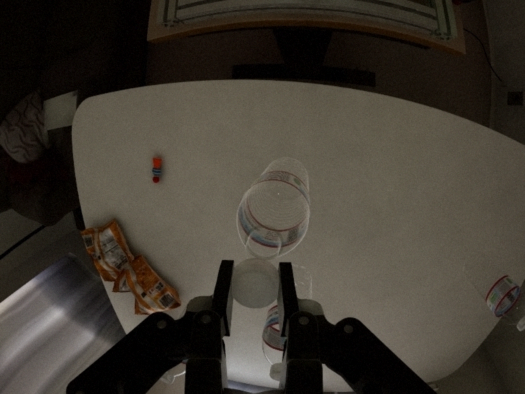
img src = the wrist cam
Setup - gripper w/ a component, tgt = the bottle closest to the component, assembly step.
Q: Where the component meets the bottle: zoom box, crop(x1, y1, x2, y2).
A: crop(210, 210, 310, 310)
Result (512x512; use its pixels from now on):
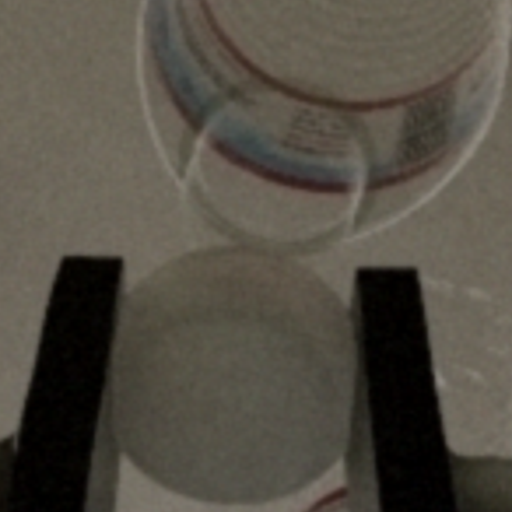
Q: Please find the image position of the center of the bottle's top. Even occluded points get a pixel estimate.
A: (265, 209)
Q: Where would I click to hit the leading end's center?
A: (233, 357)
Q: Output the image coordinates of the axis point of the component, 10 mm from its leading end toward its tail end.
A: (233, 399)
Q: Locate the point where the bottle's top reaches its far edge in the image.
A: (244, 277)
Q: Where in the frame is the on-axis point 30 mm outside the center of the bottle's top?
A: (218, 356)
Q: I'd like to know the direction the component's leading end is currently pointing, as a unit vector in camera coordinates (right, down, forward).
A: [-0.03, -0.11, 0.99]
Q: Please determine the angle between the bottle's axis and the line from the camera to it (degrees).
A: 33°
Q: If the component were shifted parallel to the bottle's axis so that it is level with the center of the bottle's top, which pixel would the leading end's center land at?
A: (267, 248)
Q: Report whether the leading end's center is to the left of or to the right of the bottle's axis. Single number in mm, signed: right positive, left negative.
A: 1.7
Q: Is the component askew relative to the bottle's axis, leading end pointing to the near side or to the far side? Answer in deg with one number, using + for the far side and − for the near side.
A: 15
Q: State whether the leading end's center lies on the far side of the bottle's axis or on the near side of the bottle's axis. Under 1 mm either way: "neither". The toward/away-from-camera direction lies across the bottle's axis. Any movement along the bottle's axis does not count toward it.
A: far side
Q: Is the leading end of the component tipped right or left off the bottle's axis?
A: left
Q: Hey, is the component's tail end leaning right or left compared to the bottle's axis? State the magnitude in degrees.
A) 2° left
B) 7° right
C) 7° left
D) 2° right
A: B
